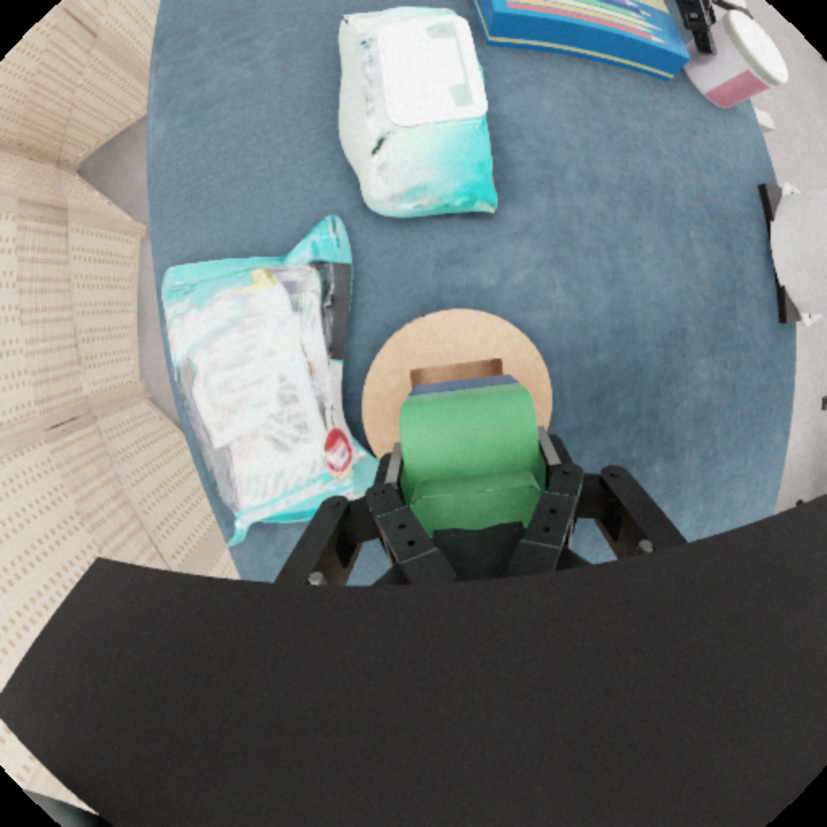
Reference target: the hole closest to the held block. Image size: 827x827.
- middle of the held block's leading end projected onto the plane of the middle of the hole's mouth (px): (461, 416)
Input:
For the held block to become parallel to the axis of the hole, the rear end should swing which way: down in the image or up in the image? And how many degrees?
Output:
down, 1°
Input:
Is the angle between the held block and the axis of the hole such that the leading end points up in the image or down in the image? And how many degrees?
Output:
down, 1°
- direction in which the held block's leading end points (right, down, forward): [0.11, -0.22, 0.97]
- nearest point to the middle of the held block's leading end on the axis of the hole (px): (467, 418)
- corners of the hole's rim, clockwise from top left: (409, 369), (501, 357), (508, 445), (421, 458)
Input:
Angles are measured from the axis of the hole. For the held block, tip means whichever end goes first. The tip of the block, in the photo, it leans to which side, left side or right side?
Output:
right
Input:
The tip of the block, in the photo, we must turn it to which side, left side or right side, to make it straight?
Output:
left
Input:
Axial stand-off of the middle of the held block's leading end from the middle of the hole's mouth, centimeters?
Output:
Unclear at this size: probably 0.90 to 3.60 cm. A closer look would help.
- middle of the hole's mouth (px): (461, 409)
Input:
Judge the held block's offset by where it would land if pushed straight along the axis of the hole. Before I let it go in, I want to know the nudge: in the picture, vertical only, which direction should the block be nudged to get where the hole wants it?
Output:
Up
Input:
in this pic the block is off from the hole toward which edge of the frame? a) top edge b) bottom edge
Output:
b
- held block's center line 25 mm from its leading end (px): (469, 437)
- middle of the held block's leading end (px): (468, 426)
